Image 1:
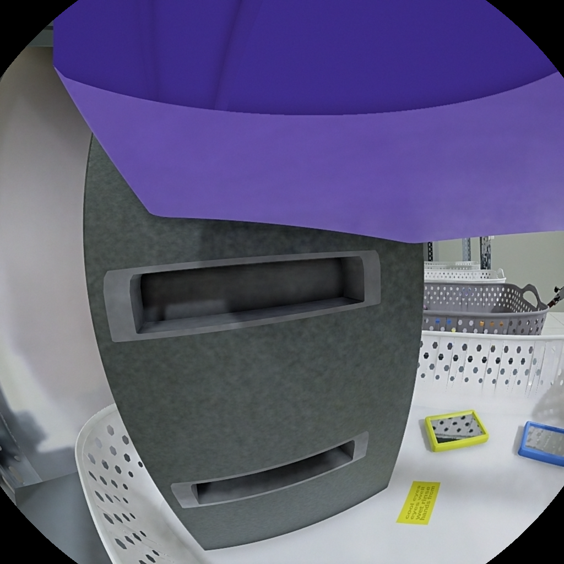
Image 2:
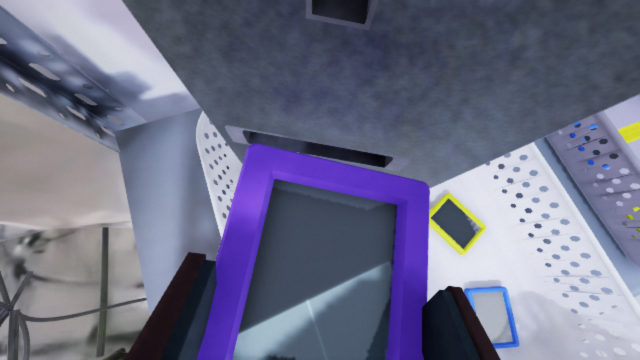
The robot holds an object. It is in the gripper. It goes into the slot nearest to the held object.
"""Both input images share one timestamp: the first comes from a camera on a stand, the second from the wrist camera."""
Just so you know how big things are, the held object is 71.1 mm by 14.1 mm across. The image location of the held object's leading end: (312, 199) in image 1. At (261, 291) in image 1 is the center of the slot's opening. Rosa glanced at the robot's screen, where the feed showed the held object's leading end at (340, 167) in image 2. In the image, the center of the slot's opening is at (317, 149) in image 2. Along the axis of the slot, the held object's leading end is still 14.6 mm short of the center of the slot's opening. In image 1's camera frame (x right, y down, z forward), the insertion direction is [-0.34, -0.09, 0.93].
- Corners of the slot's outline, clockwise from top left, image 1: (127, 275), (363, 255), (364, 301), (136, 334)
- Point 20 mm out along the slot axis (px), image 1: (287, 303)
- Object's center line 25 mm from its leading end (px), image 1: (385, 159)
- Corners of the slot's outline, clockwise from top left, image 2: (240, 129), (395, 157), (384, 167), (247, 143)
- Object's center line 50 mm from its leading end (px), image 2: (319, 306)
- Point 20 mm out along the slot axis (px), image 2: (310, 188)
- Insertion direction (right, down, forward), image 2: [0.16, -0.95, 0.26]
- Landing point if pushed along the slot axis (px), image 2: (345, 133)
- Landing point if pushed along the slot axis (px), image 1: (289, 211)
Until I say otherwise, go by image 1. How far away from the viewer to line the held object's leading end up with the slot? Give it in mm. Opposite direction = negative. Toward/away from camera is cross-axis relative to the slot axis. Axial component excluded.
-11.5
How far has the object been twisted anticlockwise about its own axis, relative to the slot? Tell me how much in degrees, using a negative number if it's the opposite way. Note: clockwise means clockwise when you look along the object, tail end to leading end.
-7
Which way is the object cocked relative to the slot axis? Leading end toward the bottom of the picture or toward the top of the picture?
Down
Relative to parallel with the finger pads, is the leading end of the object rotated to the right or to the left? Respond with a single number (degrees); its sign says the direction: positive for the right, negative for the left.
2
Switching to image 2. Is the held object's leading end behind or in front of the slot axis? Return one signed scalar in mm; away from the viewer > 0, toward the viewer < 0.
-22.1
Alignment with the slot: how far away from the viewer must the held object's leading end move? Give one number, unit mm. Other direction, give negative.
22.1
